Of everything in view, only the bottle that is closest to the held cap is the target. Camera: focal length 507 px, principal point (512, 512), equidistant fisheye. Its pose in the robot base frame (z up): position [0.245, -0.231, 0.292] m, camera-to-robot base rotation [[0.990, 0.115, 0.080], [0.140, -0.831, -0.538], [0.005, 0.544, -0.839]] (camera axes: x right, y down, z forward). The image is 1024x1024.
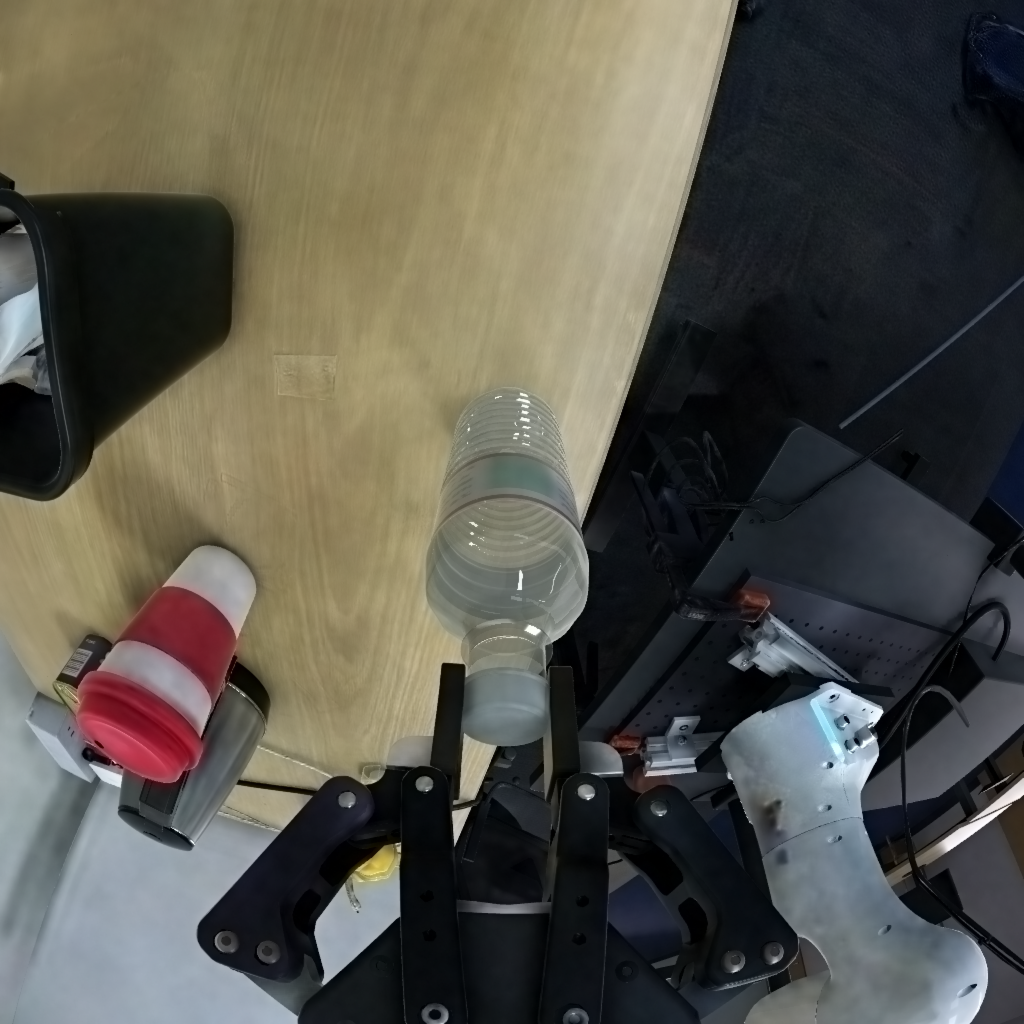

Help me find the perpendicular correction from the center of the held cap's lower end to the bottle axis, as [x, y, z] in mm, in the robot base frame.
[0.4, -0.3, 0.0]

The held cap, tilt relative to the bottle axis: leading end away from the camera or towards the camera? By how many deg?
4 deg towards

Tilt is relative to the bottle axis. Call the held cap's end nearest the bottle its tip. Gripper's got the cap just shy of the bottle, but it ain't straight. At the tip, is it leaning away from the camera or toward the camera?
Toward

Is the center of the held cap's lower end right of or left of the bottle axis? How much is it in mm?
0.4 mm left

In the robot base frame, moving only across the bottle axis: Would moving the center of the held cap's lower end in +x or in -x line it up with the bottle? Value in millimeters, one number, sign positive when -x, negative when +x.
-0.4

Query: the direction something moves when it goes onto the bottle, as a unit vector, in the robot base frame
[0.00, 0.00, -1.00]

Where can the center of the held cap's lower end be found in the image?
(505, 693)

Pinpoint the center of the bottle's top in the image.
(506, 661)

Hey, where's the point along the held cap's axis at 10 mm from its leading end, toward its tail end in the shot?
(504, 721)

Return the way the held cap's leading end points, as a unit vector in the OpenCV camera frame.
[0.01, -0.61, 0.79]

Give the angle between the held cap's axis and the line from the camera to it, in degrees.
58

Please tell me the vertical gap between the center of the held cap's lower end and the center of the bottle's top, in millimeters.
13.4

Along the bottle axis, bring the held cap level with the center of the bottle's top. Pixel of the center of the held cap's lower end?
(505, 660)

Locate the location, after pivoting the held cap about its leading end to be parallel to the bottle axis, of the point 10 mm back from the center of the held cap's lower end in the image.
(505, 720)

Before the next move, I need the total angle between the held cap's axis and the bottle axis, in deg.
5
